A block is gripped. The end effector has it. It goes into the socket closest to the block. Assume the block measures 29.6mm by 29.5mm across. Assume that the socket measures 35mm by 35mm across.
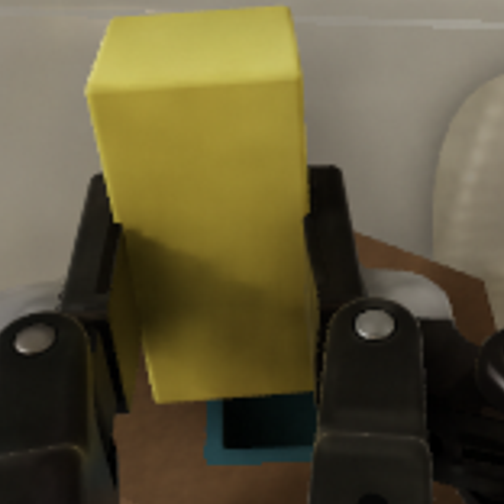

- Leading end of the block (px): (236, 347)
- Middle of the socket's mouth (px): (308, 370)
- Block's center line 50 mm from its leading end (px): (205, 105)
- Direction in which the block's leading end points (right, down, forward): [0.05, 0.78, 0.62]
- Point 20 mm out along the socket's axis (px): (314, 308)
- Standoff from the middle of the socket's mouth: 7.7 mm
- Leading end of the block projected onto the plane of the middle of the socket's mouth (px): (237, 369)
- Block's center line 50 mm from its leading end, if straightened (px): (229, 144)
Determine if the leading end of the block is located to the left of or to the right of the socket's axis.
Left
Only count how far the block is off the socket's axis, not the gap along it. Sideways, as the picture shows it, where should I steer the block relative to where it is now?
Further right
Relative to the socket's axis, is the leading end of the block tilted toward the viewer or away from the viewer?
Toward
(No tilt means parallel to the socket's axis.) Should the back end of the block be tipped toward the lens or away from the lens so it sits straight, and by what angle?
Toward the lens, 13°
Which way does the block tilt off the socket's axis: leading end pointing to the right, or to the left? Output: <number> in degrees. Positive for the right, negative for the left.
5
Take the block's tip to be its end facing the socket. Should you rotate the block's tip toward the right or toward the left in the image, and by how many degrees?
Toward the left, 5°
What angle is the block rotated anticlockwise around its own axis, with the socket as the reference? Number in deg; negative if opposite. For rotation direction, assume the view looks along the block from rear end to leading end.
0
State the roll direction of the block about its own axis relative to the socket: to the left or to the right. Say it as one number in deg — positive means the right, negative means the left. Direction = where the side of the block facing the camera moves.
0
